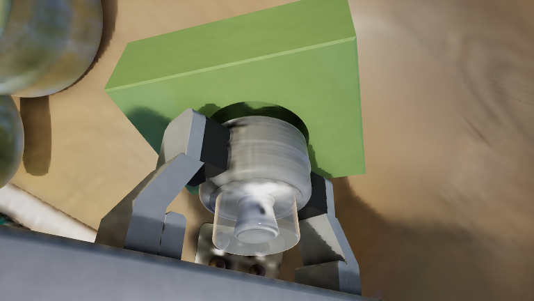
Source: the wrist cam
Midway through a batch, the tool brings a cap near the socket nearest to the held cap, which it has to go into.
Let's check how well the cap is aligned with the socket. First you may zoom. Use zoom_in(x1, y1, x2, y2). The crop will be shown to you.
zoom_in(110, 20, 380, 290)
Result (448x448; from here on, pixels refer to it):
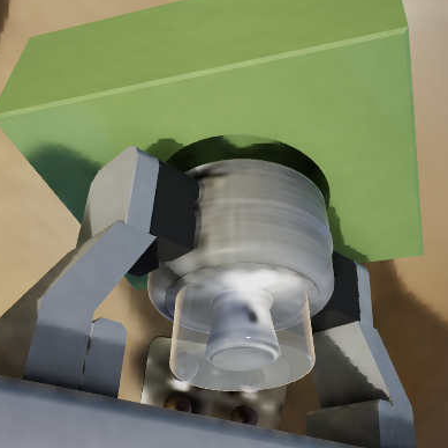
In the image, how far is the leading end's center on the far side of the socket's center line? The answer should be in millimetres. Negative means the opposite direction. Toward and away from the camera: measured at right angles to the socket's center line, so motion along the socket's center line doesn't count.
-0.6
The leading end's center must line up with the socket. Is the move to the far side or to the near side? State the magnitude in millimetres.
0.6 mm to the far side
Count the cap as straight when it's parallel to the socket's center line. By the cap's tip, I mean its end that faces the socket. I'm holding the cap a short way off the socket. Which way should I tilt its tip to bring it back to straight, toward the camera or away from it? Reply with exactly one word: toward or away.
away
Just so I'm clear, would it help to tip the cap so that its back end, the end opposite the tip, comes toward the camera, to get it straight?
Yes
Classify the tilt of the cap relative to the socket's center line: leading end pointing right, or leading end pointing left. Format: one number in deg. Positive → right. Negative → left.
-5
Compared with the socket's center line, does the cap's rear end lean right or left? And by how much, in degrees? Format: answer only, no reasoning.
5° right
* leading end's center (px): (240, 212)
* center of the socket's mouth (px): (242, 199)
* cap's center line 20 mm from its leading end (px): (242, 289)
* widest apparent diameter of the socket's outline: 174 px
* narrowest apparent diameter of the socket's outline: 115 px
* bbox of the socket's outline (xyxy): [155, 134, 329, 249]
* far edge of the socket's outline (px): (239, 249)
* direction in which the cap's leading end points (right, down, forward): [-0.04, -0.82, 0.58]
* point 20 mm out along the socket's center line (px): (237, 269)
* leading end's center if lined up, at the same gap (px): (241, 214)
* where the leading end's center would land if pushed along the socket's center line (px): (241, 197)
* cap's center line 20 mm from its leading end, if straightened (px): (235, 286)
